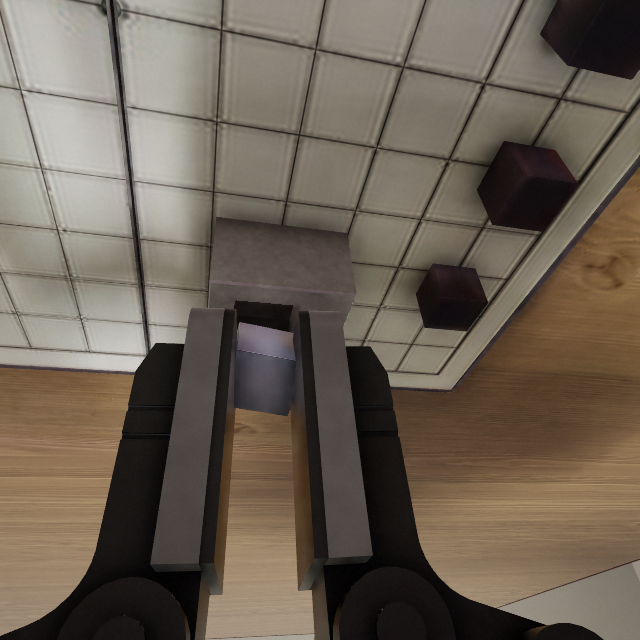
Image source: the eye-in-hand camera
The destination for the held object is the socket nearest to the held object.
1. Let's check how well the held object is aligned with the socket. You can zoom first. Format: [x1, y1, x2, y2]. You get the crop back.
[160, 260, 350, 450]
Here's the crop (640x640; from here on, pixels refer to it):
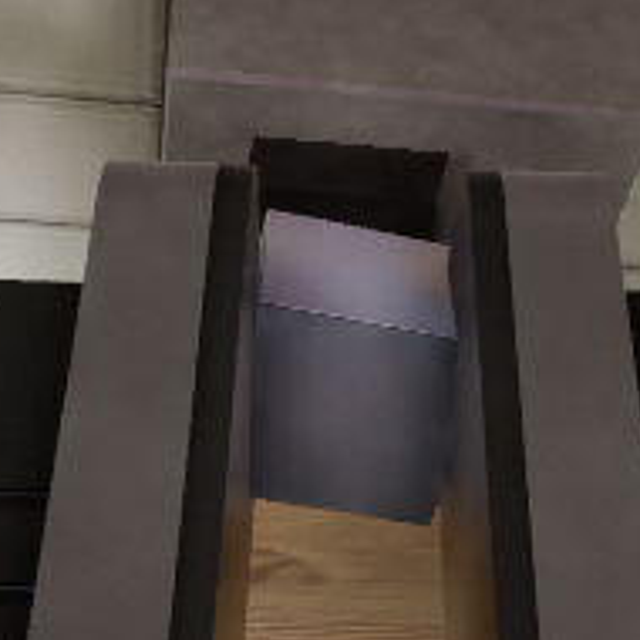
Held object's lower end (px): (346, 316)
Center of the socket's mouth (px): (351, 213)
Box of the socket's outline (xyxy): [237, 135, 474, 282]
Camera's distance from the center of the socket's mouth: 9.4 cm
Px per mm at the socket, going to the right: 17.4
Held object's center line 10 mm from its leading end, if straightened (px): (345, 477)
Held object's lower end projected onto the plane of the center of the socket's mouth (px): (348, 213)

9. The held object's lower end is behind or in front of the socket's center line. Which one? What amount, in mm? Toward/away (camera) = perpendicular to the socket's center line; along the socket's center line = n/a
0.0 mm

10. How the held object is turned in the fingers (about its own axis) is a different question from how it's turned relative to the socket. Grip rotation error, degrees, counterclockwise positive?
-11°

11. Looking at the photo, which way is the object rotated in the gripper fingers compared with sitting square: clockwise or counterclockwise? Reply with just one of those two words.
clockwise

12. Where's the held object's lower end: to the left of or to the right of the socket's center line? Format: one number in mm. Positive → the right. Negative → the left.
-0.2

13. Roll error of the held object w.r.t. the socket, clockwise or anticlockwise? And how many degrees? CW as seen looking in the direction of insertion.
Clockwise, 6°

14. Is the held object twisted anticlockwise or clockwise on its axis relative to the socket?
Clockwise

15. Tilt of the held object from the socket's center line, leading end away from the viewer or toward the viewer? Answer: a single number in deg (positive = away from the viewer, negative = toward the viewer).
27
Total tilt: 27°
